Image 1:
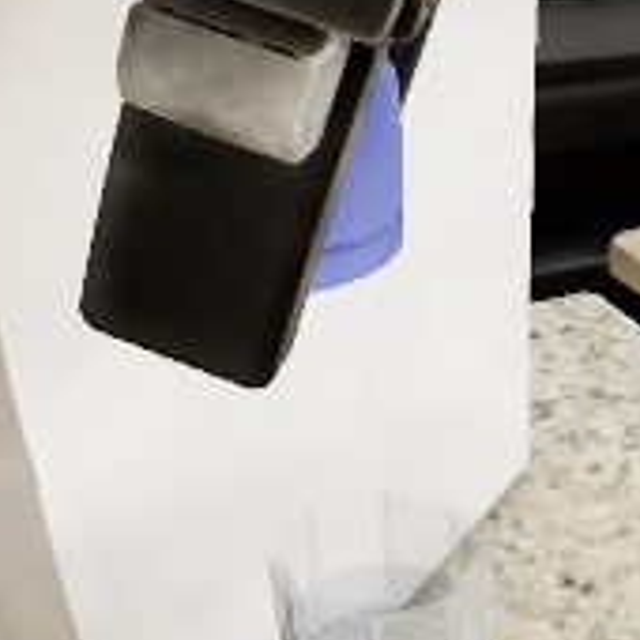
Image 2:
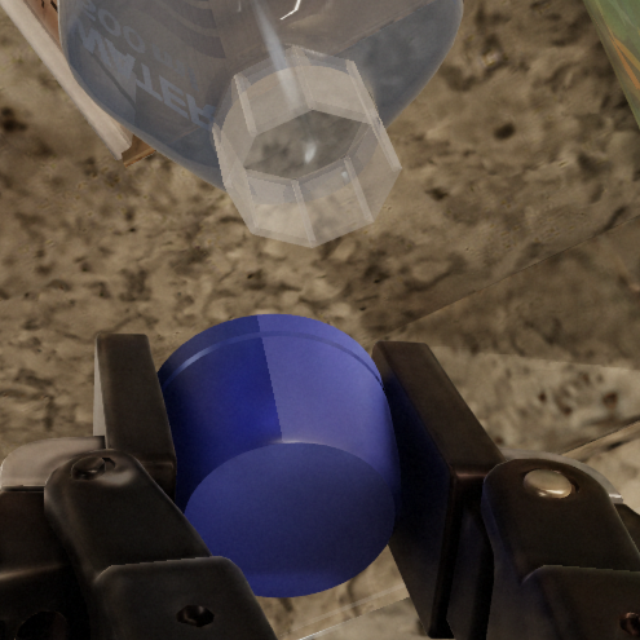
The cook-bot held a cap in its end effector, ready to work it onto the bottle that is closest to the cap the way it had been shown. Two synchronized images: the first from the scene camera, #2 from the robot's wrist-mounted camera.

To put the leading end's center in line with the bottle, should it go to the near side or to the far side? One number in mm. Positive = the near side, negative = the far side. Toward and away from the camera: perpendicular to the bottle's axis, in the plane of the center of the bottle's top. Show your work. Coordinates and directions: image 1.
Image 1: leading end at (262, 240), bottle at (379, 552)
Image 2: leading end at (262, 406), bottle at (312, 176)
Let g be the gap along the axis, d the offset away from image 1's camera, and s the offset to the right in image 1
s ≈ -11.3 mm
In image 1 it looks 35.1 mm out along the axis: 0.79 g + 0.61 d + 0.03 s = 35.1
In image 2 it looks -15.3 mm across the axis (right is positive): -0.99 d + 0.12 s = -15.3
Solving: g = 34.0 mm, d = 14.1 mm
Final answer: 14.1

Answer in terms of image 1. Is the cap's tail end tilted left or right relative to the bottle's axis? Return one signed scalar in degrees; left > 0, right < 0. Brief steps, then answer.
Leading end at (262, 240)
10 mm back along its center line: (264, 155)
If it were straight, that would be at (258, 155)
The difference has a component of 6.6 px right
At about 9.12 px/mm, that's 6.6 / 9.12 = 0.7 mm
Its tail end leans asin(0.7 / 10) = 4° that way, so its leading end points left
Final answer: -4
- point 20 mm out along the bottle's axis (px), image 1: (372, 405)
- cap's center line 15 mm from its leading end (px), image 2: (279, 485)
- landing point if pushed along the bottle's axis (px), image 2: (232, 254)
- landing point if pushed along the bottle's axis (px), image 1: (281, 491)
